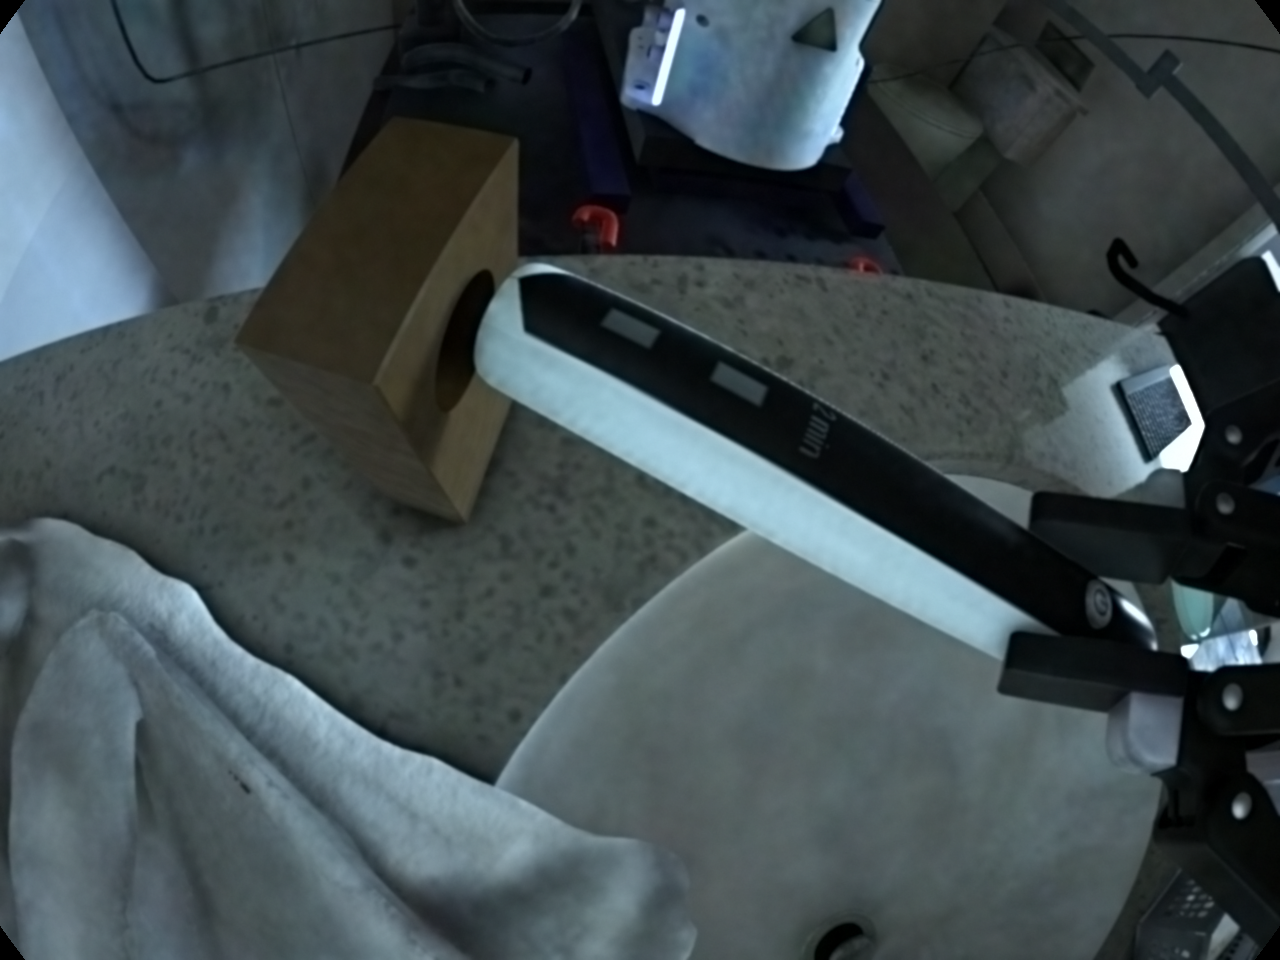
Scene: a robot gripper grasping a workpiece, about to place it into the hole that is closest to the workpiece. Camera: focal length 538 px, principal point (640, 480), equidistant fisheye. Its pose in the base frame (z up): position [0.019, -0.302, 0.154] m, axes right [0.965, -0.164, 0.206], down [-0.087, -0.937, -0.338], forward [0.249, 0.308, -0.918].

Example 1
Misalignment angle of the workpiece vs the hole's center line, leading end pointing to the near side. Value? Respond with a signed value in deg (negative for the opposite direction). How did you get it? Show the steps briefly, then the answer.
If it were straight, the workpiece would be seen about 77° from end-on
It's seen about 68° from end-on
Its tail end leans 77 - 68 = 9° to the near side, so its leading end points to the far side
Answer: -9
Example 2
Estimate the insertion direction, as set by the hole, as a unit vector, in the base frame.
[-0.91, 0.41, 0.00]
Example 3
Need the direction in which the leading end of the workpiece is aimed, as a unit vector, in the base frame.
[-0.81, 0.58, -0.06]
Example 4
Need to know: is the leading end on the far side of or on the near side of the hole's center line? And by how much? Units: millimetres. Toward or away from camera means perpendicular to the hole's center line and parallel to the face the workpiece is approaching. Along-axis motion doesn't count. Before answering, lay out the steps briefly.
Leading end at (508, 320), hole at (466, 341)
Gap along the axis ≈ 7.2 mm
Pushed straight in, it lands at (471, 309)
Its miss has a component of 5.3 px to the near side
Scale that way ≈ 1.52 px/mm
Offset = 5.3 / 1.52 = 3.5 mm
Answer: near side, 3.5 mm
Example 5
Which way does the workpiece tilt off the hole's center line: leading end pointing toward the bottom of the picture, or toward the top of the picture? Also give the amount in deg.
up, 8°
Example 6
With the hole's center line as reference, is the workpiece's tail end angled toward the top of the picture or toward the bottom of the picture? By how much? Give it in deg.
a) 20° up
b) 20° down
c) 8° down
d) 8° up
c
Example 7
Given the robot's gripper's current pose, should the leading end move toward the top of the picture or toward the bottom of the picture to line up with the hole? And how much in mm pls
down, 5.8 mm
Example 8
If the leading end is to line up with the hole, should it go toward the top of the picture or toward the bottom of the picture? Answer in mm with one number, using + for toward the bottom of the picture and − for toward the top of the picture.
5.8
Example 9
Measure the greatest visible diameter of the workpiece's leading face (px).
128 px
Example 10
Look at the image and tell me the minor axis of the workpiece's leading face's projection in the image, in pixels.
48 px
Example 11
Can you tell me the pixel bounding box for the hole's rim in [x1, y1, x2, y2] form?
[434, 268, 494, 412]
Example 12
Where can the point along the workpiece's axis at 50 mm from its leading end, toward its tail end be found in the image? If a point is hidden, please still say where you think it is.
(766, 447)
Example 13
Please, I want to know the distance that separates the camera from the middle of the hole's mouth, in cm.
10.2 cm
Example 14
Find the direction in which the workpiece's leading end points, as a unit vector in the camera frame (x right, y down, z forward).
[-0.89, -0.46, 0.03]
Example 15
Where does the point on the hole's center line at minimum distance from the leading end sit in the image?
(502, 352)
